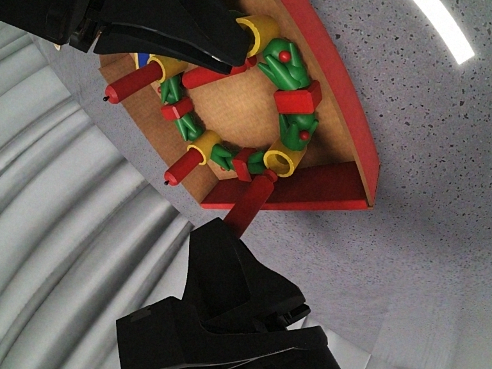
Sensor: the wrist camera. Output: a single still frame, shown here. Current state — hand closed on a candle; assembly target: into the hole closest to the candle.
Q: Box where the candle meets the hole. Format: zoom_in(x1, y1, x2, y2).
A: zoom_in(220, 140, 320, 240)
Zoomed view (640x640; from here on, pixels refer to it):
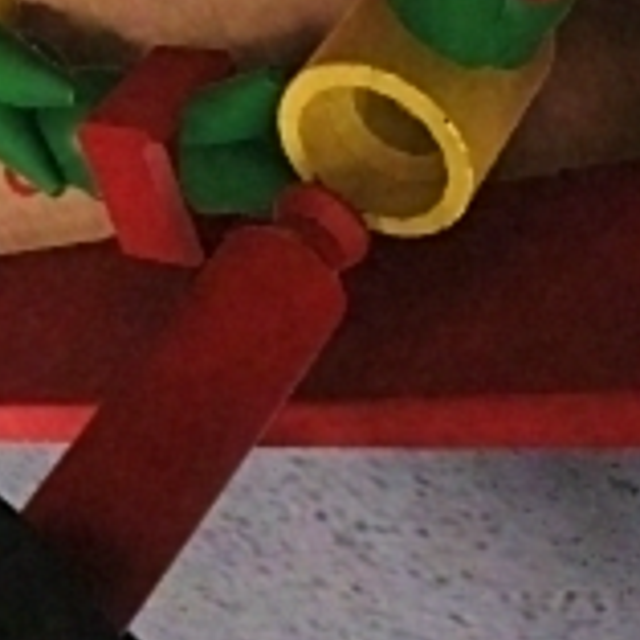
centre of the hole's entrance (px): [371, 154]
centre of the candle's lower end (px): [328, 215]
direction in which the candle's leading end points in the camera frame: [0.55, -0.71, 0.43]
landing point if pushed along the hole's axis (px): [333, 208]
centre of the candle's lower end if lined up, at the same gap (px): [367, 160]
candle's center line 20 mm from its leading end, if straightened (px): [245, 331]
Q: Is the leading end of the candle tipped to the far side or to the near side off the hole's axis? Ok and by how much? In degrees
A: 8° to the near side
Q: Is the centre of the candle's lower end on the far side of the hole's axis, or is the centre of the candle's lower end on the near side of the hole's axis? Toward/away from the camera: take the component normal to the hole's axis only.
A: far side
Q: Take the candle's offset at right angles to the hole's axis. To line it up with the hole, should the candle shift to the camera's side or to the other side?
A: the camera's side
